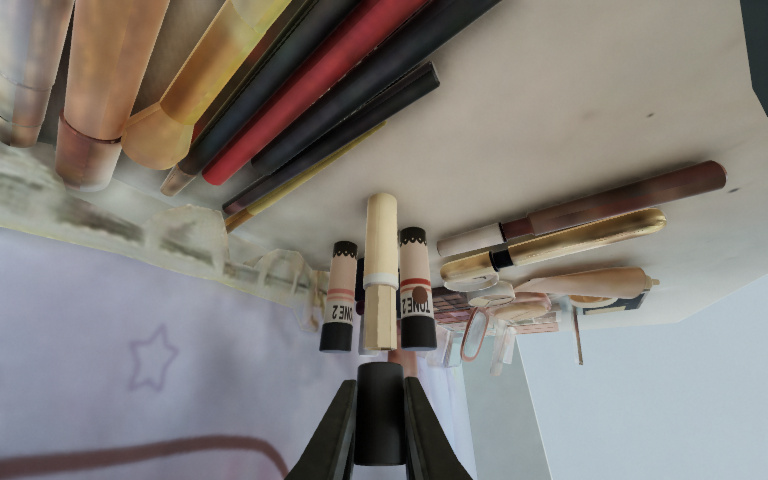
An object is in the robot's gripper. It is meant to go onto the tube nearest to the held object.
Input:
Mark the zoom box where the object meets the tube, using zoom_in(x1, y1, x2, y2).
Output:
zoom_in(280, 290, 470, 480)
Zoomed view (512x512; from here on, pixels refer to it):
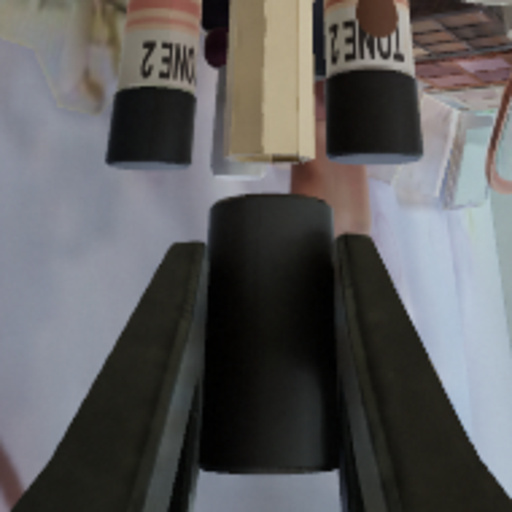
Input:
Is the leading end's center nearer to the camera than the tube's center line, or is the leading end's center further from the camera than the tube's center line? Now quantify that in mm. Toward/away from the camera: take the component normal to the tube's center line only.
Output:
Can't tell exactly from this view: probably between 7.0 mm nearer and 7.0 mm further. A closer look or another angle would help.
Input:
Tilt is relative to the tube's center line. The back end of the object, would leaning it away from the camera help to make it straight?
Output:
Yes
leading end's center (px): (271, 205)
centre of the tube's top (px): (268, 159)
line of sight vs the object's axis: 79°
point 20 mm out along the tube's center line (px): (266, 315)
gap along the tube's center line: 6.4 mm
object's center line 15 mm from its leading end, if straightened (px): (269, 327)
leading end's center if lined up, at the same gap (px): (268, 205)
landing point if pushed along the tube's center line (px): (271, 159)
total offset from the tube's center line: 0.5 mm
